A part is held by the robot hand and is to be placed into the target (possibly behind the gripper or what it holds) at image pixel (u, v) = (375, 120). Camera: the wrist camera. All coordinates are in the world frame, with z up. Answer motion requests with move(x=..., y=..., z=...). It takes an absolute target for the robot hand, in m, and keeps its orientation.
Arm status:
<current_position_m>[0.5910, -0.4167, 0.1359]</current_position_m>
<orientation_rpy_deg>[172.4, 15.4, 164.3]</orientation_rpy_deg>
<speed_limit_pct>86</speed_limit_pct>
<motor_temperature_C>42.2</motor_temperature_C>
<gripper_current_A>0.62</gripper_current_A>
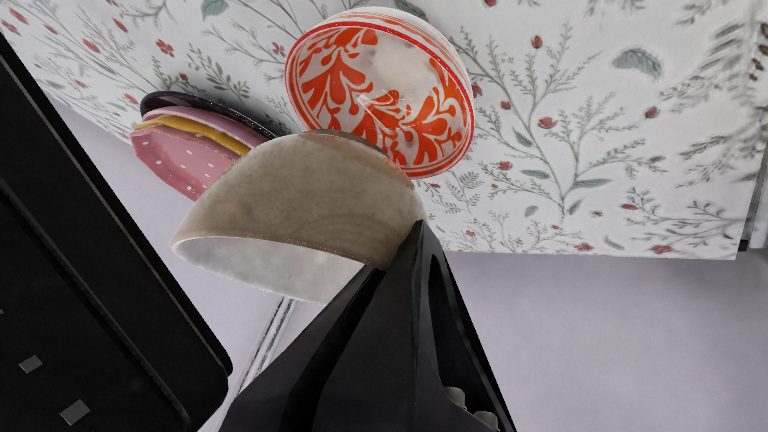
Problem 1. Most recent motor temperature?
42.2 C

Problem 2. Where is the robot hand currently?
[0.5910, -0.4167, 0.1359]

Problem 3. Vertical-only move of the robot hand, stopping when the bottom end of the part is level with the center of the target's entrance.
move(x=0.5910, y=-0.4167, z=0.0997)

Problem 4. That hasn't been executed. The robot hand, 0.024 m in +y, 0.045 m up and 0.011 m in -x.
move(x=0.5800, y=-0.3927, z=0.1809)
